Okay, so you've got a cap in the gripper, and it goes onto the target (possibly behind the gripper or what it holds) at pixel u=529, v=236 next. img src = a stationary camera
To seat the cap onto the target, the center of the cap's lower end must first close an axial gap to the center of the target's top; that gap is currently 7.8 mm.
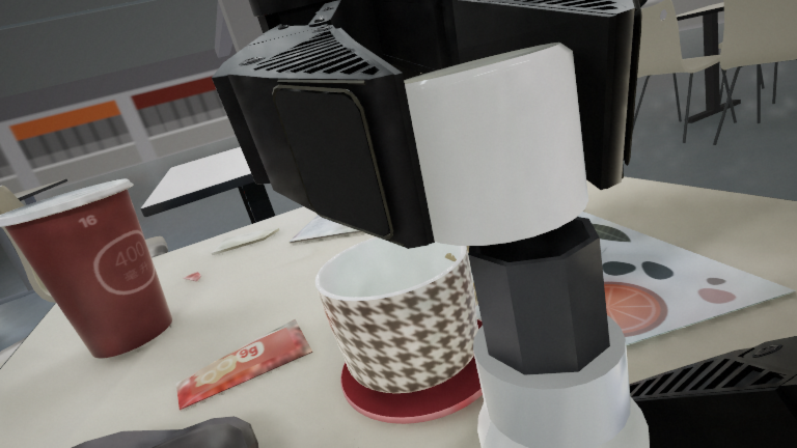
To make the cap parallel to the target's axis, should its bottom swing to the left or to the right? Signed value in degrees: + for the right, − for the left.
-0.4

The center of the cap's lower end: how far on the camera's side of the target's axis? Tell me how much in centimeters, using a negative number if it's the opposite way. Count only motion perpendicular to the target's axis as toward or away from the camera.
0.4
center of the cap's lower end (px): (498, 208)
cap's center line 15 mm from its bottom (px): (484, 128)
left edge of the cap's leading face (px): (418, 222)
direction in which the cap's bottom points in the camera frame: [0.24, 0.91, 0.33]
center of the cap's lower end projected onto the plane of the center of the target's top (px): (505, 247)
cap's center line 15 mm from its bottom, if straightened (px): (484, 127)
